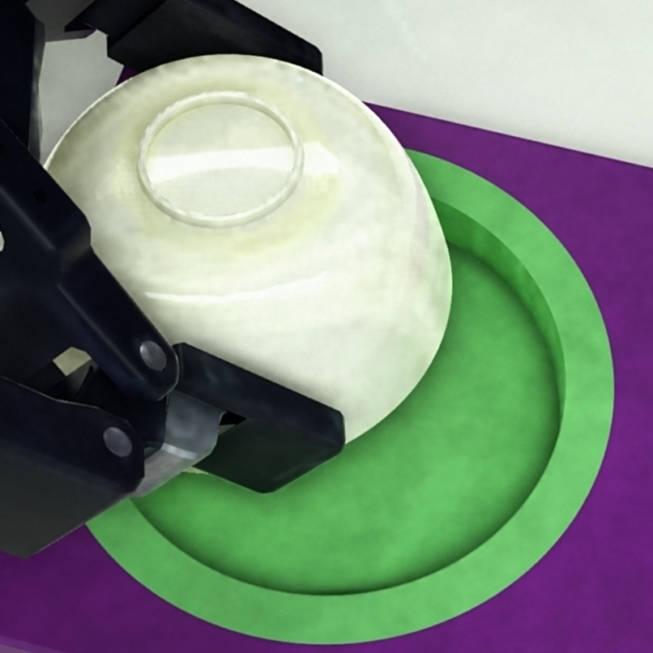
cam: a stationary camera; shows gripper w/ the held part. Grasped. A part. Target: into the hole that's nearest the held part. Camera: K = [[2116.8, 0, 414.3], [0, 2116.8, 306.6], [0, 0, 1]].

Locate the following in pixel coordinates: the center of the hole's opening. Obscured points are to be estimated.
[330, 374]
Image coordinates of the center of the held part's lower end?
[232, 282]
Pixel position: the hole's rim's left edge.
[90, 388]
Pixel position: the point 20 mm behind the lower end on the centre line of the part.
[227, 216]
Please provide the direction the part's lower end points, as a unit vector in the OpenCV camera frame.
[-0.03, 0.57, 0.82]
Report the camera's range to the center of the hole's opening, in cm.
38.7 cm
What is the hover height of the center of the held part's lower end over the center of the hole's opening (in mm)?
5.7
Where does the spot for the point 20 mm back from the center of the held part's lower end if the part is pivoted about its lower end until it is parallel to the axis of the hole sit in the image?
[226, 223]
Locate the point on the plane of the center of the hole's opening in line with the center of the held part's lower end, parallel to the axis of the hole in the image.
[233, 299]
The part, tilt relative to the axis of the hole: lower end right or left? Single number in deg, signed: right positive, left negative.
-0.5
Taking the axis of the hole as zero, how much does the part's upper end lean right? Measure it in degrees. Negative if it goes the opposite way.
0.5
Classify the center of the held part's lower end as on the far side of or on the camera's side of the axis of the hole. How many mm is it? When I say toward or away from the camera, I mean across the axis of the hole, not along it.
17.3 mm to the far side
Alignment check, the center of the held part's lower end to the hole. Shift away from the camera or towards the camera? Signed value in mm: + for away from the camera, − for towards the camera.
-17.3
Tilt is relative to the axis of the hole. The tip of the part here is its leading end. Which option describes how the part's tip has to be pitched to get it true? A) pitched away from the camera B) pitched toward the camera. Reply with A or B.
A
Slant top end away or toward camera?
toward
